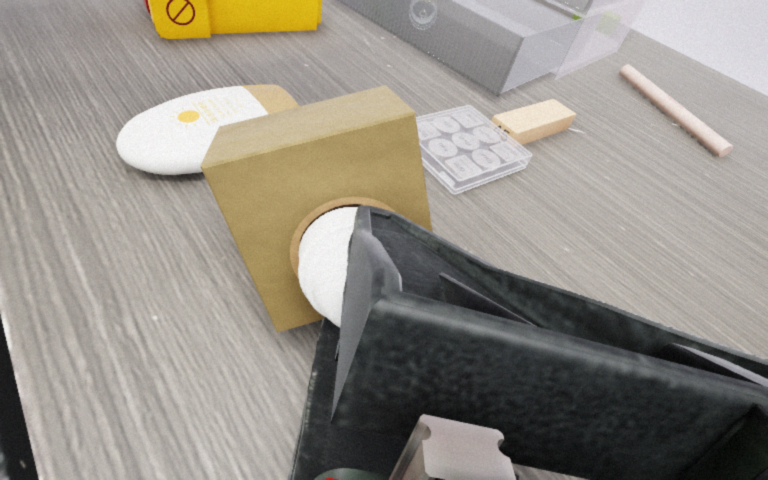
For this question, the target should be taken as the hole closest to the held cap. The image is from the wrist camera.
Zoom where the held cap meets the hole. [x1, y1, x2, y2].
[230, 140, 430, 340]
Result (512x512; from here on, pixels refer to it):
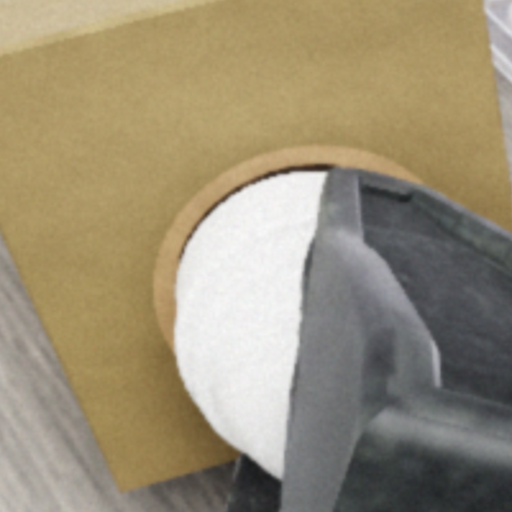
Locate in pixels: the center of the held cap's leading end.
(305, 286)
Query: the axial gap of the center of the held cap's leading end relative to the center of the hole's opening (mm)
3.6 mm
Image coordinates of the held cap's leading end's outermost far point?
(331, 383)
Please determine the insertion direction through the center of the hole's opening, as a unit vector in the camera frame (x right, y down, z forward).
[-0.20, -0.50, 0.84]
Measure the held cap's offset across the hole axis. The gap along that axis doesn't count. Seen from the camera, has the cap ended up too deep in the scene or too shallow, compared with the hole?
Too shallow
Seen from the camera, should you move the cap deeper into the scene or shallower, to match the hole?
Deeper
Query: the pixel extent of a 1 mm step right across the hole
7.4
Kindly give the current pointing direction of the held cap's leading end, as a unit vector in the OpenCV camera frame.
[-0.22, -0.49, 0.84]
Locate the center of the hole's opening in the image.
(311, 286)
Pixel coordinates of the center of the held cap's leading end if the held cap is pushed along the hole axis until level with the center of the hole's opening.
(302, 272)
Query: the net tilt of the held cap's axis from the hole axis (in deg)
1.3 degrees
